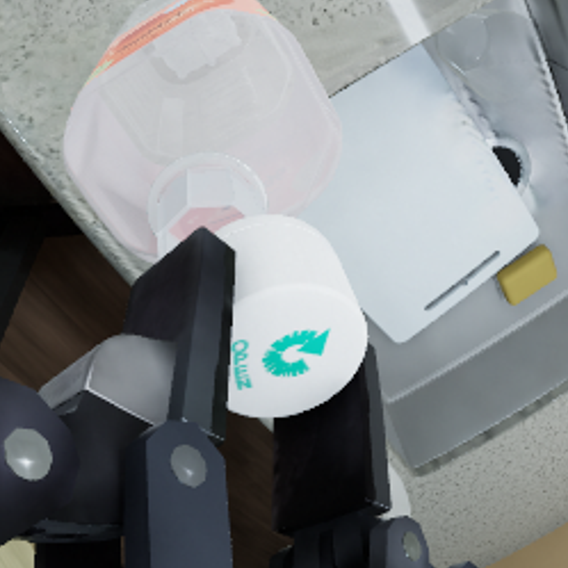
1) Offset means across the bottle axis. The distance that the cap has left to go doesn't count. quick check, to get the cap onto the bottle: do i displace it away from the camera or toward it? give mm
away from the camera, 2 mm

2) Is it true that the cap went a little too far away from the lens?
No

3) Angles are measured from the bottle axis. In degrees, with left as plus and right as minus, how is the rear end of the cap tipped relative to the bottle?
-5°

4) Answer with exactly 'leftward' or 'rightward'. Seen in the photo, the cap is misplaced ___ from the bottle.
rightward

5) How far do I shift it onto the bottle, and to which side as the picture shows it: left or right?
9 mm to the left
